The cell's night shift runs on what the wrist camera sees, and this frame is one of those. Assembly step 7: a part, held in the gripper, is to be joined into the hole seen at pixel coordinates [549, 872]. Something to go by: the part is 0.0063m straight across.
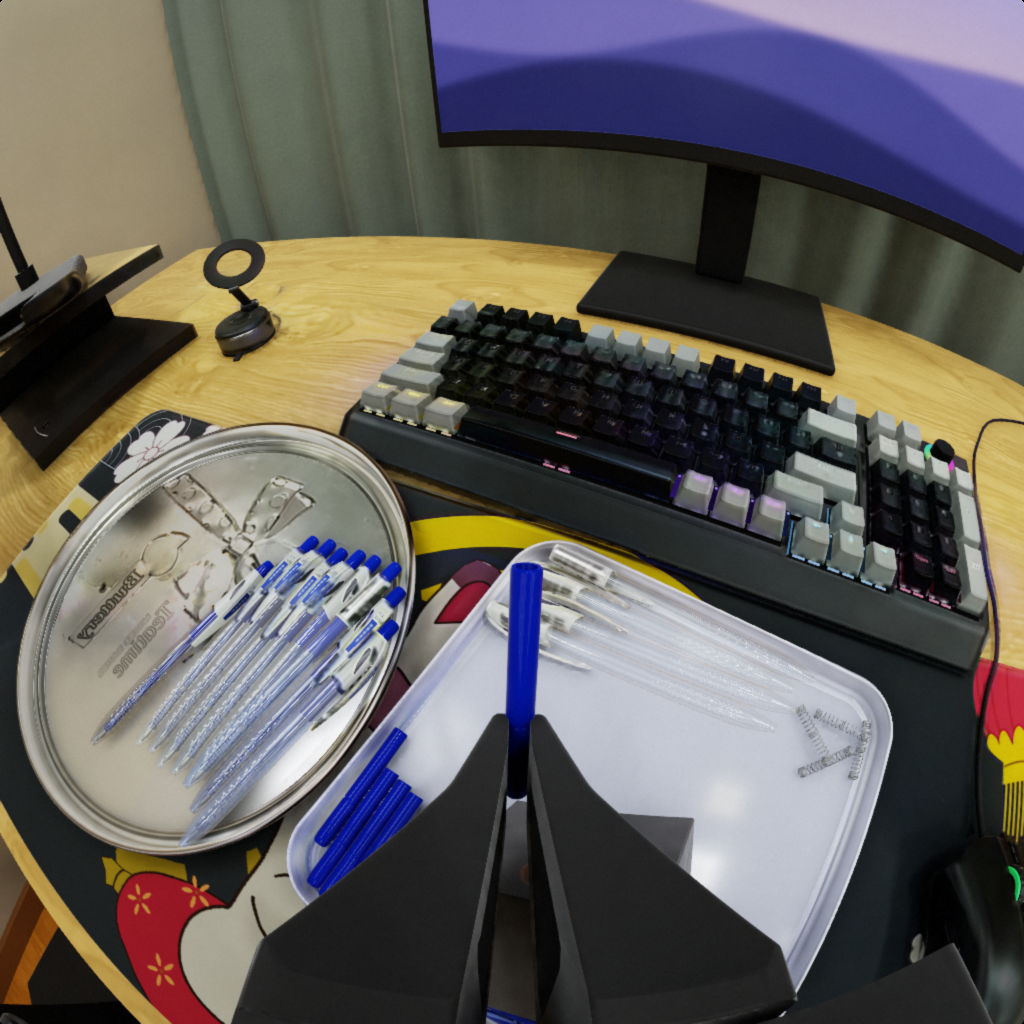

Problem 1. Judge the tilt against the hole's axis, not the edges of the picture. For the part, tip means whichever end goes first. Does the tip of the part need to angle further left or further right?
Further right

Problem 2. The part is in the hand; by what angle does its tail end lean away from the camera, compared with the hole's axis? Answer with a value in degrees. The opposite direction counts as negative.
-18

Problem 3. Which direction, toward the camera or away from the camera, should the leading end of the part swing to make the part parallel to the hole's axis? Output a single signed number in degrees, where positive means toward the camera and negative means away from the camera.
+18

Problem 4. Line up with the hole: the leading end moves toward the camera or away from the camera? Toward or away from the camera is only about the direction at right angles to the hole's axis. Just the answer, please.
toward

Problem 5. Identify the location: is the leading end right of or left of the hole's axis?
left

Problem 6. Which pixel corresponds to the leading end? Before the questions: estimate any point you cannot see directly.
[516, 793]

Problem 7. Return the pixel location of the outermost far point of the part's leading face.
[516, 785]

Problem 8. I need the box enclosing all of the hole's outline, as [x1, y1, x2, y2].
[522, 859, 575, 886]

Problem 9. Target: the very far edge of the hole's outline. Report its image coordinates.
[547, 859]

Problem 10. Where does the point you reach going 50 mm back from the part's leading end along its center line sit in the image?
[525, 596]

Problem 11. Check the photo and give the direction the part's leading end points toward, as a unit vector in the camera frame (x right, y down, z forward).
[-0.03, 0.98, 0.19]

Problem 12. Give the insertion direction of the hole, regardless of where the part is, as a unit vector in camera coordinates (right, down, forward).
[0.06, 0.99, -0.12]

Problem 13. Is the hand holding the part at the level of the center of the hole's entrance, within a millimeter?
no

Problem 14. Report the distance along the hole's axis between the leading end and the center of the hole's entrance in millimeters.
19 mm

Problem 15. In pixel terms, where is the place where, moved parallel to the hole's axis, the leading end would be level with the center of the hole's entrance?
[520, 858]

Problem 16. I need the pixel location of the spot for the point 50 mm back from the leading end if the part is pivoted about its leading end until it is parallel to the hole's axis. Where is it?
[502, 582]
